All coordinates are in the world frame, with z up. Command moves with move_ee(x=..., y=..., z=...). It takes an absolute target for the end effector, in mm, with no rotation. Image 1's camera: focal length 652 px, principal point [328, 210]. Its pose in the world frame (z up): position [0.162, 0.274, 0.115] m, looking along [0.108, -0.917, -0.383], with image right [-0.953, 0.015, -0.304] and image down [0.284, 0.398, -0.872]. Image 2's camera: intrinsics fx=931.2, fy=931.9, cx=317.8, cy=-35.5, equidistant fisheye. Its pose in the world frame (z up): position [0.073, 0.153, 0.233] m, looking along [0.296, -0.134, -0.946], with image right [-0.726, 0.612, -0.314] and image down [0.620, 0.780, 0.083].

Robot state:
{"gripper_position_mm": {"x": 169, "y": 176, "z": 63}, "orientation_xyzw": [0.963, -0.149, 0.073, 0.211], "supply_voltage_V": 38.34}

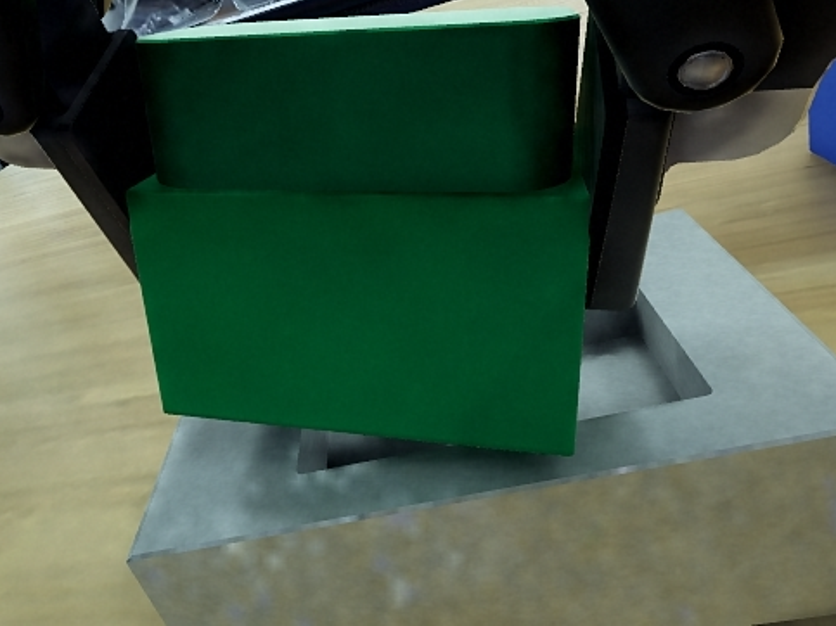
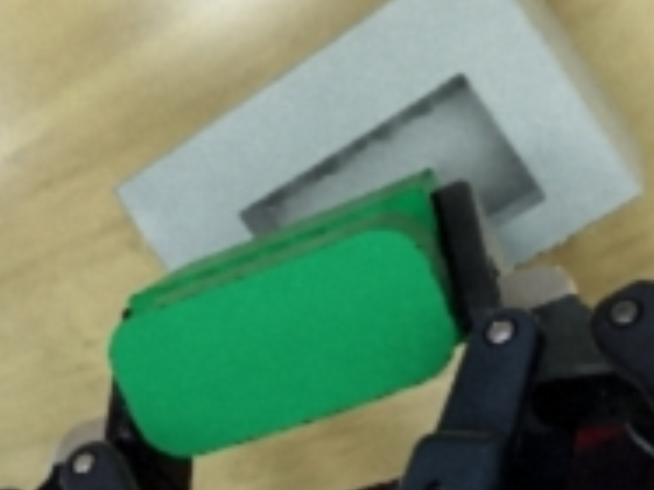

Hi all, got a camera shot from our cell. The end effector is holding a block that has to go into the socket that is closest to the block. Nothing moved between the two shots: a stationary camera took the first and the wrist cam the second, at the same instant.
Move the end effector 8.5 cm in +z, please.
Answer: move_ee(x=169, y=176, z=148)
